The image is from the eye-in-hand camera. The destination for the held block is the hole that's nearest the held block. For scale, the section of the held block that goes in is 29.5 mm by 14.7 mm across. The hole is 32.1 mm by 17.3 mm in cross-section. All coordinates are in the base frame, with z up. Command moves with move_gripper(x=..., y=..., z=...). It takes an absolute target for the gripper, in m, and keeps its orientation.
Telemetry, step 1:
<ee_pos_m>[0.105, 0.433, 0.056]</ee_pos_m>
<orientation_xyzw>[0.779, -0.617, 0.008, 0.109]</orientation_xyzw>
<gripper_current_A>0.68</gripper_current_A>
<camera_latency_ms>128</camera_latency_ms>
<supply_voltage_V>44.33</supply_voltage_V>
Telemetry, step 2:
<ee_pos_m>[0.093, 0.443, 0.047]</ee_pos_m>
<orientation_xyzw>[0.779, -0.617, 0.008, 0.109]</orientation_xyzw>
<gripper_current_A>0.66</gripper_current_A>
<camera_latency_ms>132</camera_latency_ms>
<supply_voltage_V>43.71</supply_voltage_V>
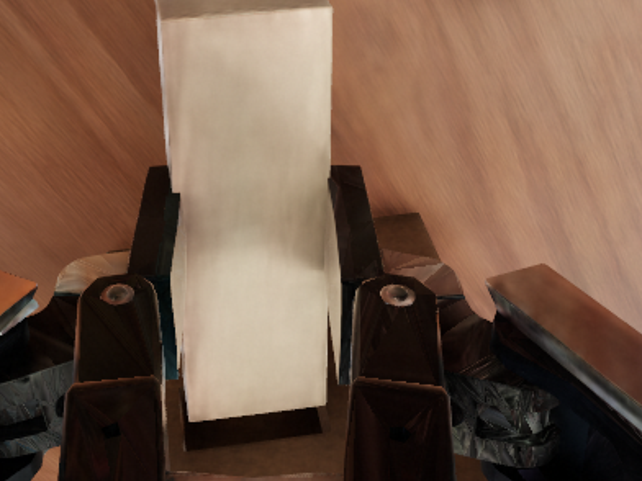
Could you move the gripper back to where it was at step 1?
move_gripper(x=0.105, y=0.433, z=0.056)

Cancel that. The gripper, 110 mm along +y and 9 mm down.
move_gripper(x=0.093, y=0.553, z=0.038)
